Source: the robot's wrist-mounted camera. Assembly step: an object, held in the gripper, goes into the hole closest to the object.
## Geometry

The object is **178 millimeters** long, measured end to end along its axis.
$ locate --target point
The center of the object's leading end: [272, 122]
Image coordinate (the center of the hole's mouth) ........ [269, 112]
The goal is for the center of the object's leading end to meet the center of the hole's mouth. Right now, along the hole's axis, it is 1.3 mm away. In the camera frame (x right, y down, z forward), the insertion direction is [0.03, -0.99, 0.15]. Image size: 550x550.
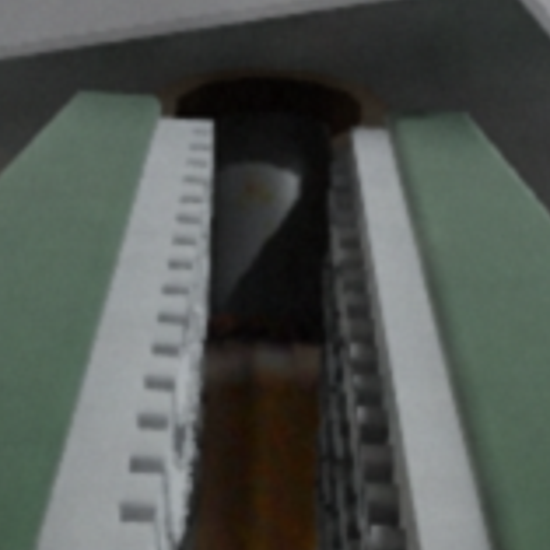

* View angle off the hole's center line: 69°

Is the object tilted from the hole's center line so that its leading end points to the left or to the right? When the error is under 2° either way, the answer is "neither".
neither

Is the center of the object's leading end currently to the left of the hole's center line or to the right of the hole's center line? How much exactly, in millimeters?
0 mm
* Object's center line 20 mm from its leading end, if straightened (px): [258, 459]
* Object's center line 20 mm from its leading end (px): [257, 467]

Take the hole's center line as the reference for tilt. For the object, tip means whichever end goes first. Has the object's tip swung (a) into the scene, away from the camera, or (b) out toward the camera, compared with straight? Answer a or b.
b

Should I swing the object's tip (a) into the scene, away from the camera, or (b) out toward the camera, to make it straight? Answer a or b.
a
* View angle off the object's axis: 79°
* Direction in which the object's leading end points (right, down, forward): [0.04, -1.00, -0.02]
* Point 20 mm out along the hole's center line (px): [256, 443]

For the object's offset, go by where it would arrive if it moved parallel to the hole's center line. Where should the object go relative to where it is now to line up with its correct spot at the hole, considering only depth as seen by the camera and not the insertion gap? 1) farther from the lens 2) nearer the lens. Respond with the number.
1

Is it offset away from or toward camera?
Toward
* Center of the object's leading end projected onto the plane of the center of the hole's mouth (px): [272, 101]
